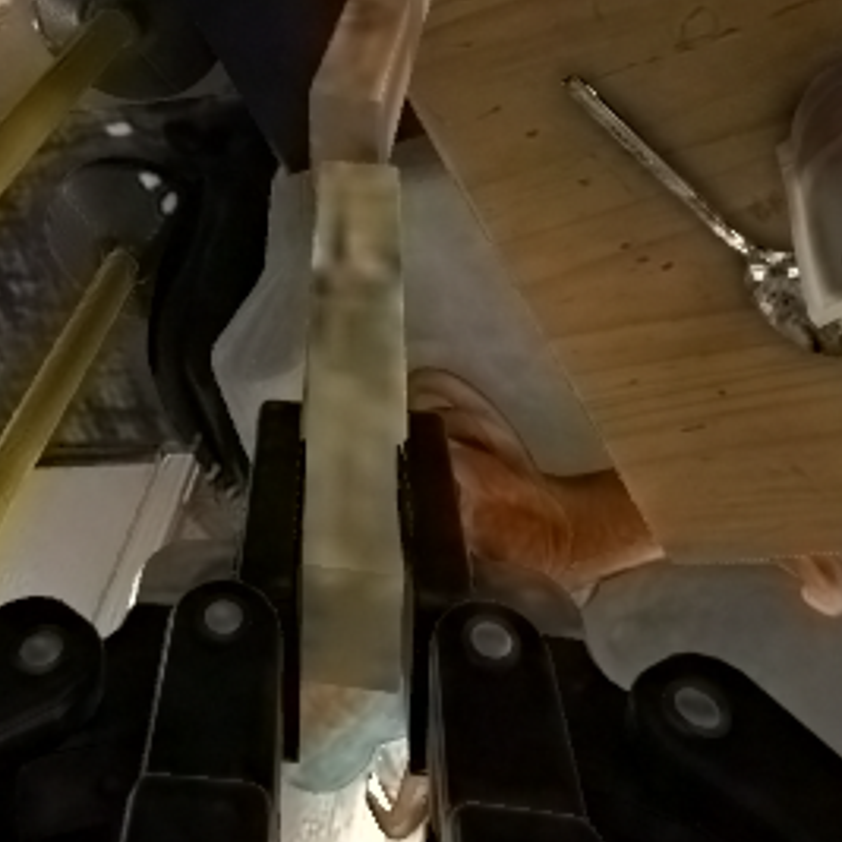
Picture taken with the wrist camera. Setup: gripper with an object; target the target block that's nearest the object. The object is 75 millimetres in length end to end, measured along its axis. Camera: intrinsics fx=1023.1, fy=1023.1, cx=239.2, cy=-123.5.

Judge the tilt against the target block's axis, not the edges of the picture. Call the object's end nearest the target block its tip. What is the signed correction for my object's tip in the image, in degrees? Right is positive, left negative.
10.7°
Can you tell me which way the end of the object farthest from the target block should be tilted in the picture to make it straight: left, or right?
Left
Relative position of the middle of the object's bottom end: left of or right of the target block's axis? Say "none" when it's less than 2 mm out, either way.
Right
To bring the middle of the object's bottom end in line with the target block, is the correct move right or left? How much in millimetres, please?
Left, 6.1 mm
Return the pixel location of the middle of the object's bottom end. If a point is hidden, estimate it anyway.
[355, 212]
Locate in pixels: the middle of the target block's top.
[343, 146]
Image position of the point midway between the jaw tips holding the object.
[348, 469]
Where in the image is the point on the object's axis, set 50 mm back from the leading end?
[352, 448]
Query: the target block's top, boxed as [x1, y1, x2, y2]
[307, 91, 379, 200]
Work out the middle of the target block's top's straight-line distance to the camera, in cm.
22.5 cm
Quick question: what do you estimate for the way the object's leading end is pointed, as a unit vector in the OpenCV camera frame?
[0.11, -0.41, 0.91]
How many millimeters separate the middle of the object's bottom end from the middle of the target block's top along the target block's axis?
19.1 mm
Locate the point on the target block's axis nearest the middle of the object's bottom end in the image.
[324, 204]
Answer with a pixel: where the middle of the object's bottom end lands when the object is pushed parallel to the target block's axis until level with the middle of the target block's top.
[372, 153]
